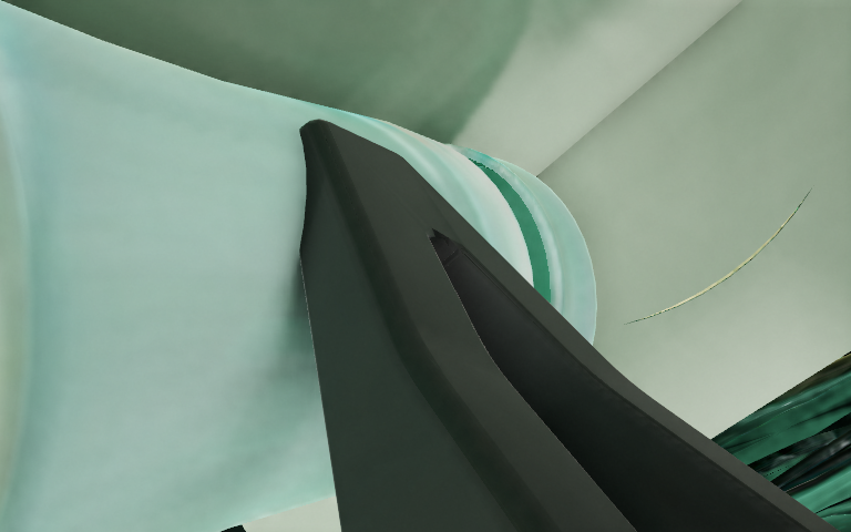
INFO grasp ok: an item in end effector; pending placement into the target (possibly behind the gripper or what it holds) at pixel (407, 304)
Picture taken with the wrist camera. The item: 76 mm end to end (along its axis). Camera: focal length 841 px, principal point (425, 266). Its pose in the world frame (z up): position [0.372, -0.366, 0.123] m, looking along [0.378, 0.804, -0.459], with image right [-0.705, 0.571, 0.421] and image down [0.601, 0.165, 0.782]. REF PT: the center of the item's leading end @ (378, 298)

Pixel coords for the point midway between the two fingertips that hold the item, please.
(206, 270)
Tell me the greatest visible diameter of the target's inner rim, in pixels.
319
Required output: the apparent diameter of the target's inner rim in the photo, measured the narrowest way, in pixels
254
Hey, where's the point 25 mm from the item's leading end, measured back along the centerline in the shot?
(262, 301)
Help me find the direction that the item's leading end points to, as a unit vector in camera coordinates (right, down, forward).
[0.49, 0.02, 0.87]
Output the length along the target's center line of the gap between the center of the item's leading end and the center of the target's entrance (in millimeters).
10.0
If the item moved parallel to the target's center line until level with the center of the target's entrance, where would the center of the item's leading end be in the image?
(419, 307)
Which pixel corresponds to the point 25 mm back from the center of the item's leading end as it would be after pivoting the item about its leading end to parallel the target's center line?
(247, 270)
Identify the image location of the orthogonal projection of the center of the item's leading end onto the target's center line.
(366, 295)
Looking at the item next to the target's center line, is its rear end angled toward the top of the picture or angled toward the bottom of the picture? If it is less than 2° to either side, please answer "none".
down
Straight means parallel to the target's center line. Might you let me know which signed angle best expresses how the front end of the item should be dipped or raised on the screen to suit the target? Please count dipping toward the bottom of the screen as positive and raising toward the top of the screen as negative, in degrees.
+7°
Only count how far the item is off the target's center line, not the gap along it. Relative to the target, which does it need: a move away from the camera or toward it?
away
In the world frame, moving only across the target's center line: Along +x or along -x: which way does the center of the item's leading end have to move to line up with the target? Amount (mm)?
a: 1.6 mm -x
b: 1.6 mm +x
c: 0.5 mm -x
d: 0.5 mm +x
b
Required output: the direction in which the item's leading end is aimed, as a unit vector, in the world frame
[0.00, 0.98, -0.18]
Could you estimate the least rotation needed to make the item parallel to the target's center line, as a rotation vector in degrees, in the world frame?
[10, 0, 0]
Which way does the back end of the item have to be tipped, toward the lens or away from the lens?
Away from the lens
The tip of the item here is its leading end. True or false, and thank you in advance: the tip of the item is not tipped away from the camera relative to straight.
False
